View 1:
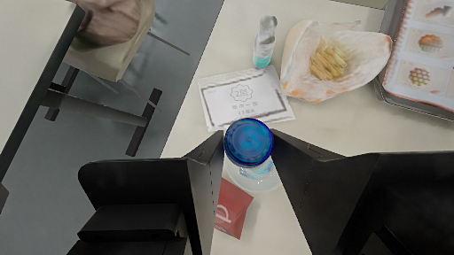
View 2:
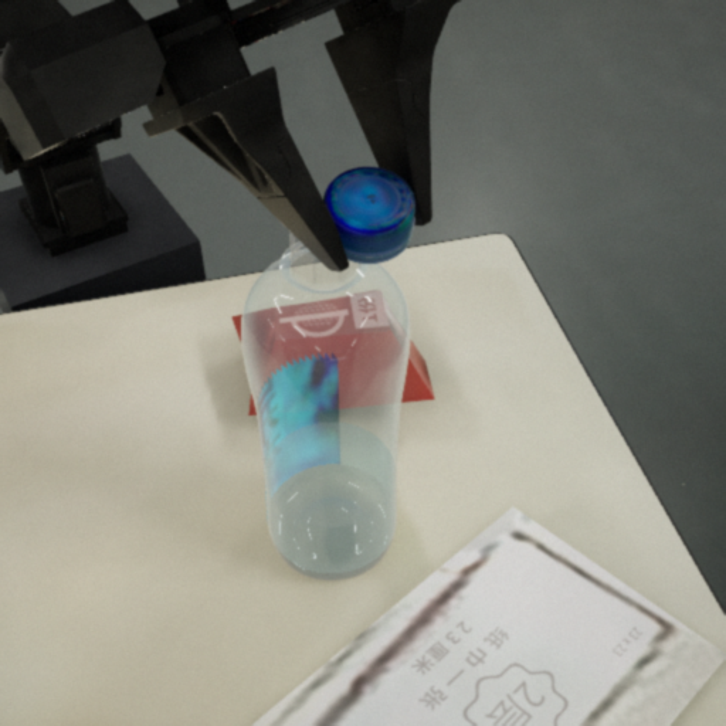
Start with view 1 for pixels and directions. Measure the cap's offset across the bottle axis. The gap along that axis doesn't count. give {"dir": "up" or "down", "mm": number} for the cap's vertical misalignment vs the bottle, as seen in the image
{"dir": "up", "mm": 11.4}
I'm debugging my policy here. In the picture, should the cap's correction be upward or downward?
Downward
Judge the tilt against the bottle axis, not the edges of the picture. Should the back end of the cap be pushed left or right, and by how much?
Left, 6.2°
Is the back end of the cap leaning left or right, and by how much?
Right, 6.2°
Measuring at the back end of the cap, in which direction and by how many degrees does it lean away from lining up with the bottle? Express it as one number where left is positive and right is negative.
-6.2°
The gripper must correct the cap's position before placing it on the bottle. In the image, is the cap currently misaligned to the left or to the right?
To the left
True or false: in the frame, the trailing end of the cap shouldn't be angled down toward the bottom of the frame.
False
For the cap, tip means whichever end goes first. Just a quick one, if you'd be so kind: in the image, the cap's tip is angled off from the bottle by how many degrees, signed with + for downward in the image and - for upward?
+12.3°
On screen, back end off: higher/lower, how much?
Higher, 12.3°
